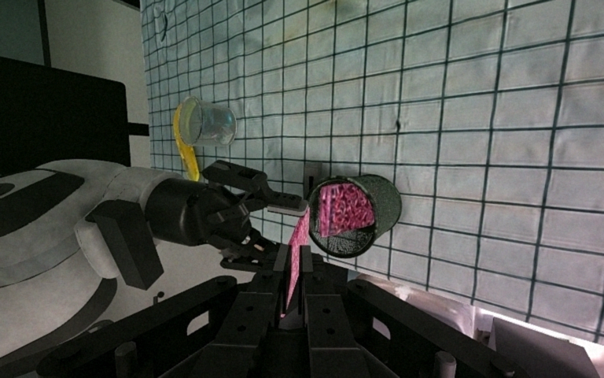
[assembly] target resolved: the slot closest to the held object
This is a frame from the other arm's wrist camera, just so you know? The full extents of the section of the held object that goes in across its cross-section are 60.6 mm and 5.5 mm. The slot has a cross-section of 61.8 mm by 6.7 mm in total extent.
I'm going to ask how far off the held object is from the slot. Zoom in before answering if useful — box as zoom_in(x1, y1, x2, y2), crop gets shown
zoom_in(250, 160, 390, 300)
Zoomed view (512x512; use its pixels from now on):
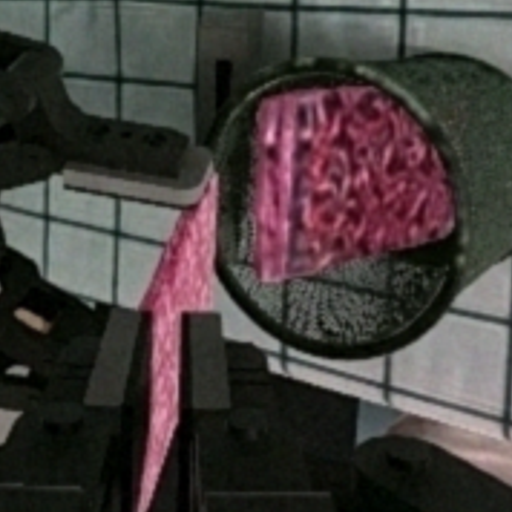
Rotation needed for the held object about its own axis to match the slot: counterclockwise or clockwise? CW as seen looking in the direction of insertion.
counterclockwise
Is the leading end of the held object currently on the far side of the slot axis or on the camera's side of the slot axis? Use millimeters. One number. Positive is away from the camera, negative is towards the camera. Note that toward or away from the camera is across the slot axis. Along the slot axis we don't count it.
+11.9
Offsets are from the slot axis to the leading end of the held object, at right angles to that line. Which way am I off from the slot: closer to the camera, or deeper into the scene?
Deeper into the scene.
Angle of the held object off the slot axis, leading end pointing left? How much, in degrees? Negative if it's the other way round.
-11
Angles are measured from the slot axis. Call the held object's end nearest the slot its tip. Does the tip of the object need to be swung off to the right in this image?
No.
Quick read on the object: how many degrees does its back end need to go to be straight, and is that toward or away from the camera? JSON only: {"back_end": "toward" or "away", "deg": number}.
{"back_end": "toward", "deg": 15}
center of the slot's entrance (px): (221, 138)
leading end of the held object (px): (207, 246)
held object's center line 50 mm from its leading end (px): (161, 364)
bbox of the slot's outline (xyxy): [210, 58, 232, 215]
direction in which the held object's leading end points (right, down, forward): [0.25, -0.47, 0.84]
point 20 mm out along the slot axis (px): (220, 154)
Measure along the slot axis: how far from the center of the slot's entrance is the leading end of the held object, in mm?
Unclear from this far: probably 62 to 98 mm. A closer look would help.
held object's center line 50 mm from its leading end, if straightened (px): (202, 327)
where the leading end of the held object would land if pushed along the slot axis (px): (213, 168)
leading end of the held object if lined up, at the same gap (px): (218, 210)
